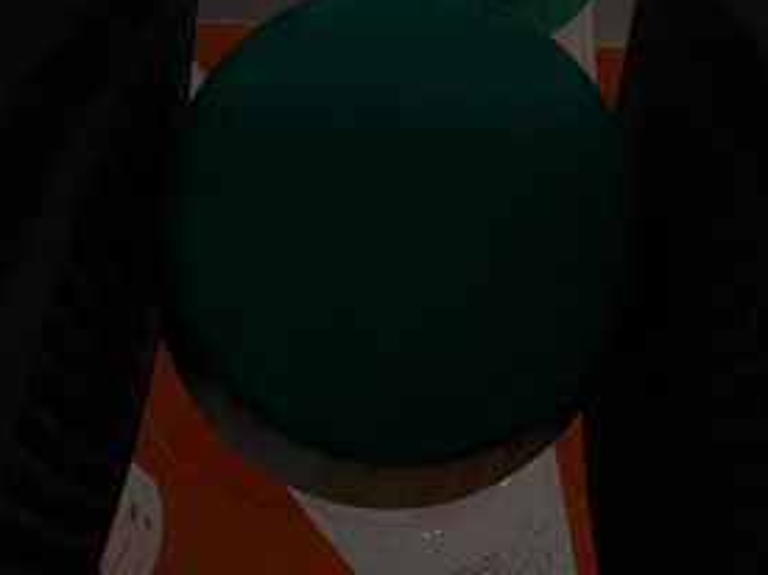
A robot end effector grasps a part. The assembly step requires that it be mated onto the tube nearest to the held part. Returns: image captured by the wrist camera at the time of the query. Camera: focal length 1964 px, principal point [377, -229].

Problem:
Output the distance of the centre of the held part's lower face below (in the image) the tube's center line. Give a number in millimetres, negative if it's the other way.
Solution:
0
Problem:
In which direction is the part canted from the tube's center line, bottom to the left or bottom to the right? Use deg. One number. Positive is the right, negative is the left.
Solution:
-9
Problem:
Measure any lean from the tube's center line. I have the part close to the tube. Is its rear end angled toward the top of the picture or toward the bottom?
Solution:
Bottom
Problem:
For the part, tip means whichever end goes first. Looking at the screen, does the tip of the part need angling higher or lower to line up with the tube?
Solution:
Lower
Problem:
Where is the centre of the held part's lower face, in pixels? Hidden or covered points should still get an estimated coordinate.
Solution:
[388, 261]
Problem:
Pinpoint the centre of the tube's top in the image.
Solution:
[398, 391]
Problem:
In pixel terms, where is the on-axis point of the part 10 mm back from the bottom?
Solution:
[400, 214]
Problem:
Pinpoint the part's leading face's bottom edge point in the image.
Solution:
[388, 511]
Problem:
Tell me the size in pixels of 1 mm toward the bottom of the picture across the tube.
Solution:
17.7
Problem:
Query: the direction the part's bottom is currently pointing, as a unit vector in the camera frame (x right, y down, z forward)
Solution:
[-0.04, 0.42, 0.91]
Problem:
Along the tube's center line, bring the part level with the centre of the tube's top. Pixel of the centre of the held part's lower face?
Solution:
[442, 396]
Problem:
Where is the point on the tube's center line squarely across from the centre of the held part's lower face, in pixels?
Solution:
[334, 256]
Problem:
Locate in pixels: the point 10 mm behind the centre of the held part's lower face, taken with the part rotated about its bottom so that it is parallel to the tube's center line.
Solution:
[360, 192]
